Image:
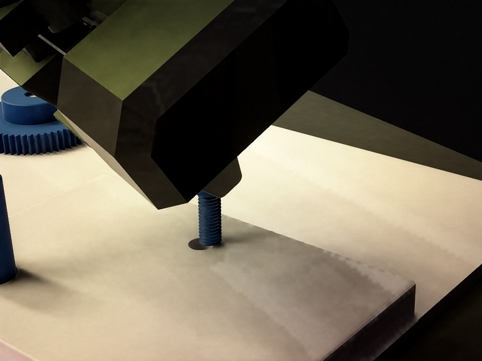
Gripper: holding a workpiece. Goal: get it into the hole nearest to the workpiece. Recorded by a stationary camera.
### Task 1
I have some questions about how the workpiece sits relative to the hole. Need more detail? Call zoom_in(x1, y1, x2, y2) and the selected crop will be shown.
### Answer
zoom_in(170, 180, 270, 280)
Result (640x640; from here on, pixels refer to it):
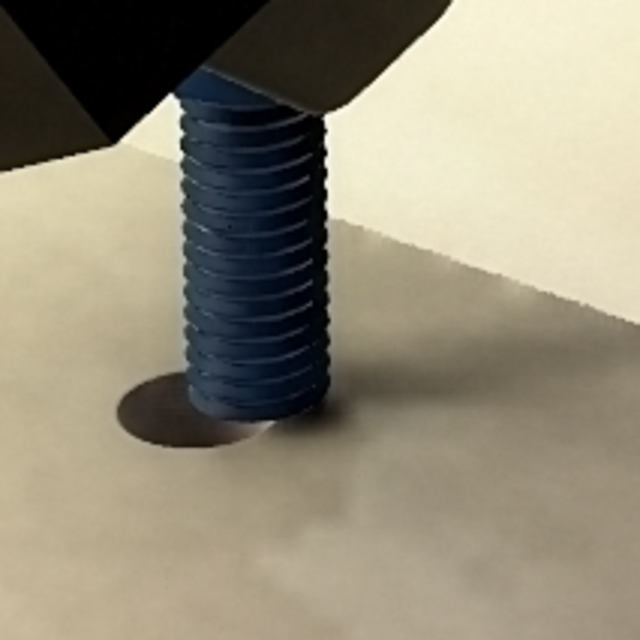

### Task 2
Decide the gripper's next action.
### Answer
Shift the workpiece 0.34 cm left. Then slide it straight in.

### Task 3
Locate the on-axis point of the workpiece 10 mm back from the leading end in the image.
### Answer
[255, 229]

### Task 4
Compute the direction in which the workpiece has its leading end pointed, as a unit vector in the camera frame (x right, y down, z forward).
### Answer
[0.00, 0.91, 0.40]

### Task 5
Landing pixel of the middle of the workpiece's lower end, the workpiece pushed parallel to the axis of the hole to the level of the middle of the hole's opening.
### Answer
[258, 400]

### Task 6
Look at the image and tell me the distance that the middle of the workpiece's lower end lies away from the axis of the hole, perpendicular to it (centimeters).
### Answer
0.34
